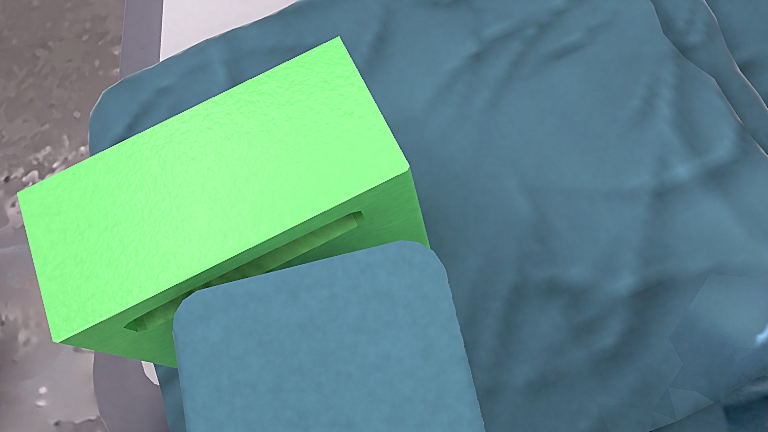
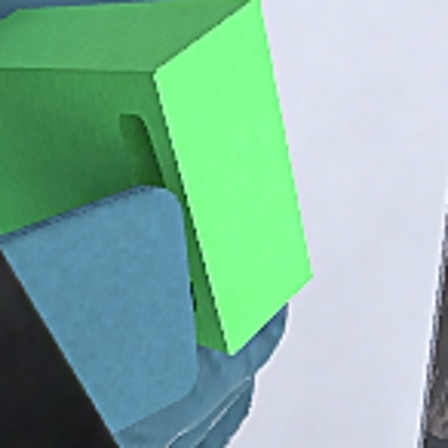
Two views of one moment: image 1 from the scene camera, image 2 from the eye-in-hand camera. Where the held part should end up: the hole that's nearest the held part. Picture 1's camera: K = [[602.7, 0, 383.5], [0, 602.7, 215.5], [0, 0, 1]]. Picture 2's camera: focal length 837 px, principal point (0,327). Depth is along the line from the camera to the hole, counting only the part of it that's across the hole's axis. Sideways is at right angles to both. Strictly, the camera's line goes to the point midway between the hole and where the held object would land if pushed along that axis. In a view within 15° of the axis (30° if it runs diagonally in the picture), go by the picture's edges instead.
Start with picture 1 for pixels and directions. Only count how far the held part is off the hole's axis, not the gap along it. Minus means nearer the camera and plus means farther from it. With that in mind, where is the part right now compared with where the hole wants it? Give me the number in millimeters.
-12.8 mm

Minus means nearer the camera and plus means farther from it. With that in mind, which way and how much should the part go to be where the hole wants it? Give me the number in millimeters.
+12.8 mm

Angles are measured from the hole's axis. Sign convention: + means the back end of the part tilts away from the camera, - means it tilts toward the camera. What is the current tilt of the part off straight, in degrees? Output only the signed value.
+10

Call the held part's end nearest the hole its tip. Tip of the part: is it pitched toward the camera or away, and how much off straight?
Toward, 10°

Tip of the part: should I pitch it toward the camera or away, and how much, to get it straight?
Away, 10°

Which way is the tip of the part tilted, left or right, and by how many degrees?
Right, 12 degrees

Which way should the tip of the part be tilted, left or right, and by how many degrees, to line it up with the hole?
Left, 12 degrees

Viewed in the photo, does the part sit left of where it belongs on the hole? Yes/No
No

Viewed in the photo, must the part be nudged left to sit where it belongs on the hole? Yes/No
Yes
